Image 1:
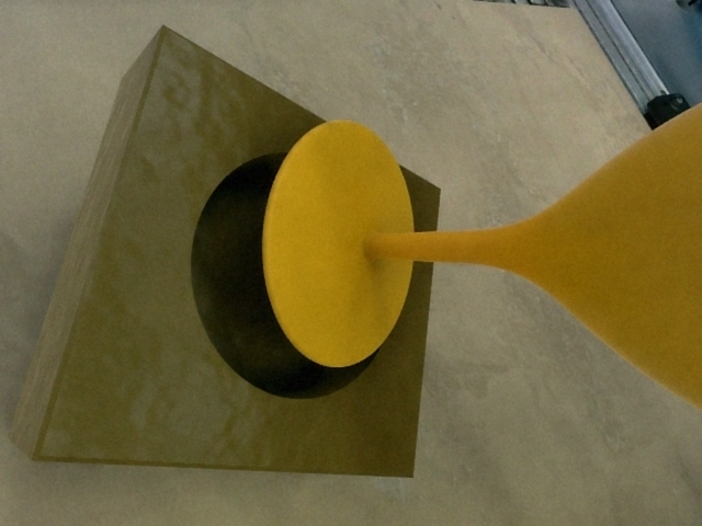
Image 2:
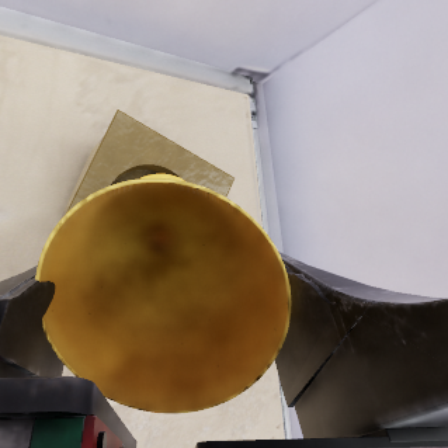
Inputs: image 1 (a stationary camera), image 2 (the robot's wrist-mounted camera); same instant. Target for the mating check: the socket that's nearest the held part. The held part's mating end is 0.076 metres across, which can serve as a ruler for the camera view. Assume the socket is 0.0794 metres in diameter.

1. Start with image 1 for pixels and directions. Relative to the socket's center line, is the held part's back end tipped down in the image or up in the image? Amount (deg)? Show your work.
Leading end at (348, 245)
50 mm back along its center line: (505, 248)
If it were straight, that would be at (483, 212)
The difference has a component of 40.1 px down in the image
At about 4.02 px/mm, that's 40.1 / 4.02 = 10.0 mm
Its back end leans asin(10.0 / 50) = 12° that way, so its leading end points up in the image
Answer: down, 12°
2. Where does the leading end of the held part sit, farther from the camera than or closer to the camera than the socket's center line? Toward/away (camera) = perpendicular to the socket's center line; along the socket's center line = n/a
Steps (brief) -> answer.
Leading end at (348, 245), socket at (309, 272)
Gap along the axis ≈ 12.6 mm
Pushed straight in, it lands at (324, 250)
Its miss has a component of 19.6 px farther from the camera
Scale that way ≈ 2.41 px/mm
Offset = 19.6 / 2.41 = 8.1 mm
Answer: farther
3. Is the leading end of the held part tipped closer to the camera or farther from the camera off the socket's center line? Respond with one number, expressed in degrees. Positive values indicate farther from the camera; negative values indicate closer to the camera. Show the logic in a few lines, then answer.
If it were straight, the held part would be seen about 42° from end-on
It's seen about 54° from end-on
Its back end leans 54 - 42 = 12° farther from the camera, so its leading end points closer to the camera
Answer: -12
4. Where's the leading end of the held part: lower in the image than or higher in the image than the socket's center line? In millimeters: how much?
higher, 5.9 mm
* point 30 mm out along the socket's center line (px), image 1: (372, 260)
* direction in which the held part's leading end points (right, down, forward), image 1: [-0.81, -0.04, 0.59]
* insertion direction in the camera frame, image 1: [-0.65, 0.13, 0.75]
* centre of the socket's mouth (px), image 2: (150, 212)
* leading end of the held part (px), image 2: (160, 221)
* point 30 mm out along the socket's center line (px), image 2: (157, 210)
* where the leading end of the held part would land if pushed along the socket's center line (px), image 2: (157, 222)
